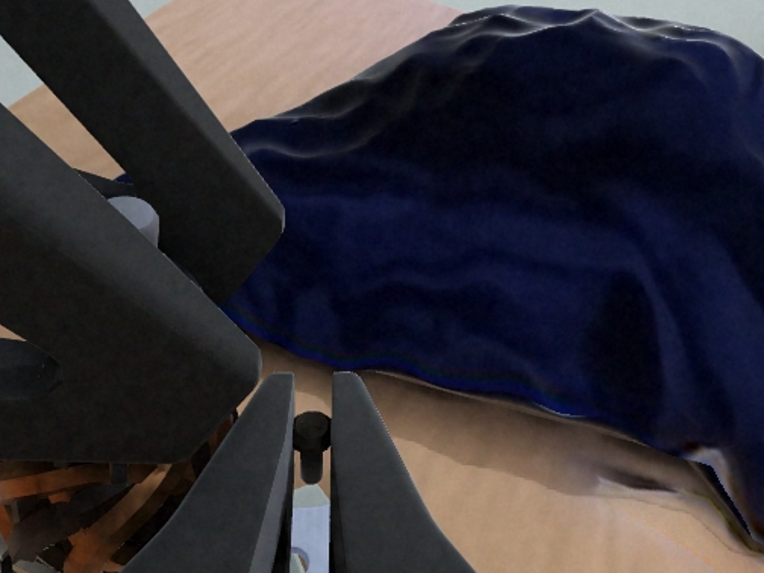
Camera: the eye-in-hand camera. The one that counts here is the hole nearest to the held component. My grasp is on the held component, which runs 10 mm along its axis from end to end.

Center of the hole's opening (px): (292, 561)
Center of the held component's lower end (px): (311, 477)
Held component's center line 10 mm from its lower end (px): (311, 424)
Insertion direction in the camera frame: [-0.19, 0.83, 0.52]
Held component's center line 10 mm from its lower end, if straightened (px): (323, 424)
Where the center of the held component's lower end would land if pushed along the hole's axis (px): (296, 545)
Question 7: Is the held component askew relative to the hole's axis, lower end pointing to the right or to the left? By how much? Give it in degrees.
8° right
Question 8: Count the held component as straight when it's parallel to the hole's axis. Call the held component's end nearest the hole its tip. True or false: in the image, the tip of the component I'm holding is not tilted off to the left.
True
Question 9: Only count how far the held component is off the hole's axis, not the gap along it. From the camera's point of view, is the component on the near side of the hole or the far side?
The far side.
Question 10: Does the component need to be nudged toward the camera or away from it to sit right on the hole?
Toward it
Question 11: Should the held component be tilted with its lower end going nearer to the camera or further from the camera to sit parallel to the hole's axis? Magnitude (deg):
2° nearer
